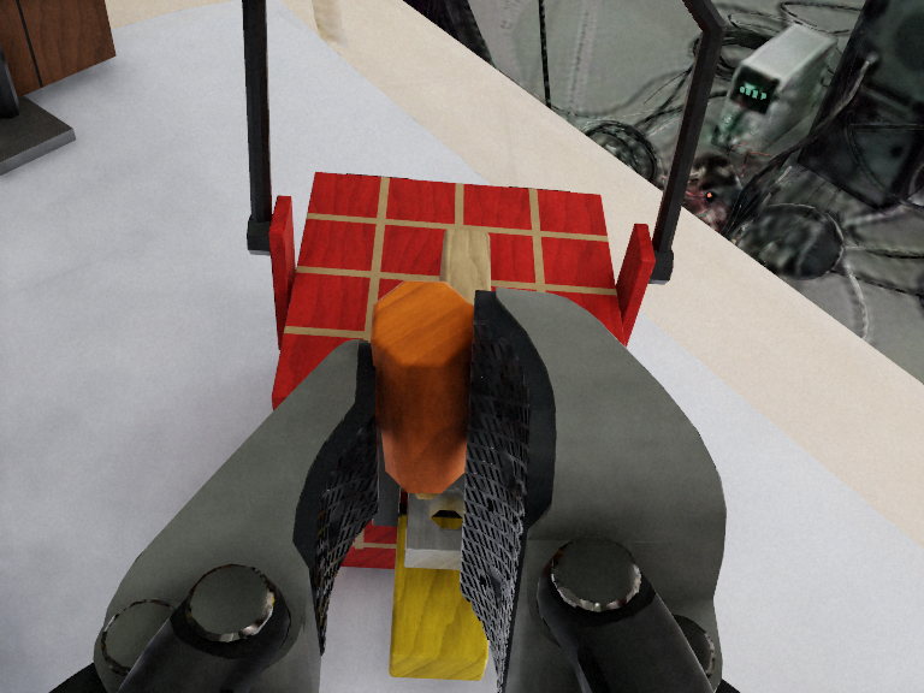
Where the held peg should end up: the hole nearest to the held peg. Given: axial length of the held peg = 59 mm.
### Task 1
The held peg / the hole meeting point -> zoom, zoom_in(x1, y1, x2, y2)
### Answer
zoom_in(310, 310, 600, 600)
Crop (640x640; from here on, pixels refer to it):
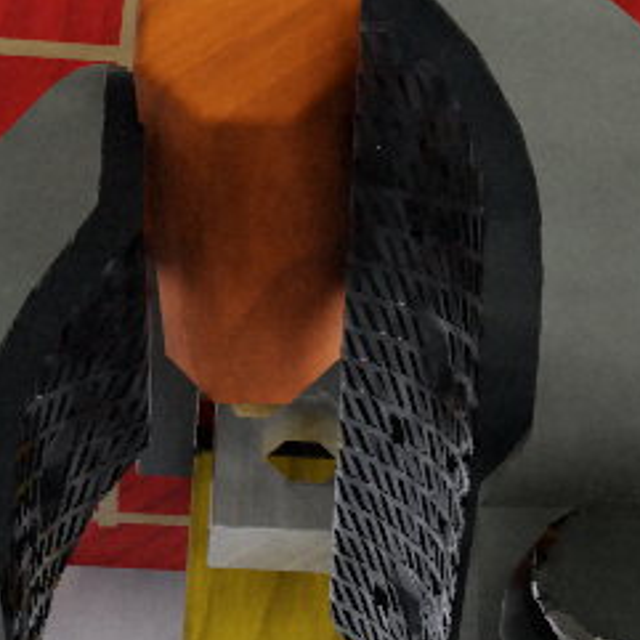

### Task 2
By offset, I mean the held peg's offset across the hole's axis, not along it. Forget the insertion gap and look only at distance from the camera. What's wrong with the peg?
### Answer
Too close to the camera.

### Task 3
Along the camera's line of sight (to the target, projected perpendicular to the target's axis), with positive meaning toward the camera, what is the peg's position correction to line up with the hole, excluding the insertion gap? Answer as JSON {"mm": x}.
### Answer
{"mm": -2.6}

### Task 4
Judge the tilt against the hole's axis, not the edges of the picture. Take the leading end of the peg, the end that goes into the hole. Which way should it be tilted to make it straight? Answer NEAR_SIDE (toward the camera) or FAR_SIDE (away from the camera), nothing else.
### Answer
NEAR_SIDE

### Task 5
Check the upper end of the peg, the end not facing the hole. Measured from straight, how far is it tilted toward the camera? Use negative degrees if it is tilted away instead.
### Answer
13°

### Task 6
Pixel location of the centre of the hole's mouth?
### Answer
[307, 439]

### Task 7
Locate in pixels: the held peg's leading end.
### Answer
[255, 400]

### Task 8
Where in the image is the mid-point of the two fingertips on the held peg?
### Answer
[254, 92]

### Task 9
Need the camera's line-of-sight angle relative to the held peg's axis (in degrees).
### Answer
21 degrees

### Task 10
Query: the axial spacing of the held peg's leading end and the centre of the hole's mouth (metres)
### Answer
0.0090 m

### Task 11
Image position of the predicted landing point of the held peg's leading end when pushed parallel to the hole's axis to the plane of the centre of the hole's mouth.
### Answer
[248, 458]
